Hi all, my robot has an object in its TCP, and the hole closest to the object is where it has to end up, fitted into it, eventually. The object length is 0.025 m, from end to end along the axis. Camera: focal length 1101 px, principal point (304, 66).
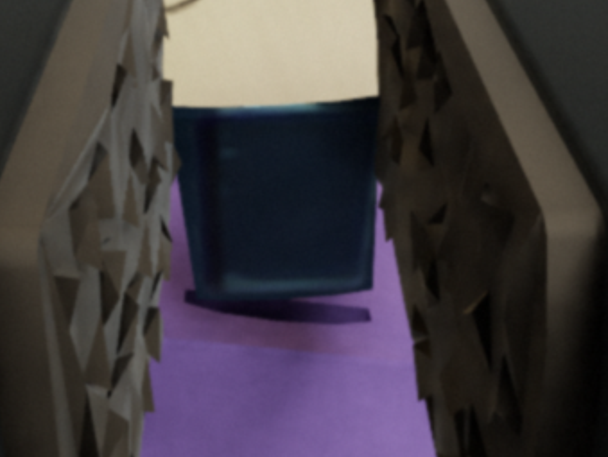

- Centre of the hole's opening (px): (278, 309)
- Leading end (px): (284, 293)
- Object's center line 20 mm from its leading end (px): (276, 146)
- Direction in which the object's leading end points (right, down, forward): [0.02, 0.70, 0.71]
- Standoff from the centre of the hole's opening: 5.2 mm
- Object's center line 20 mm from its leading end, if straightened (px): (321, 90)
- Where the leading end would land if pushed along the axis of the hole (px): (276, 341)

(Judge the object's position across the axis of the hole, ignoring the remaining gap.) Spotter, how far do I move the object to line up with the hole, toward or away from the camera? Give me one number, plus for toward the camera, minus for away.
-4.8 mm

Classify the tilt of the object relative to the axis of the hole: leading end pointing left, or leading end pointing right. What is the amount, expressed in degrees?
Right, 8°

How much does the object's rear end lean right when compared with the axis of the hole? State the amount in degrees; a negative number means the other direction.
-8

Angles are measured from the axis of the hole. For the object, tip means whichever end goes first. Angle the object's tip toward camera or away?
toward
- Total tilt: 25°
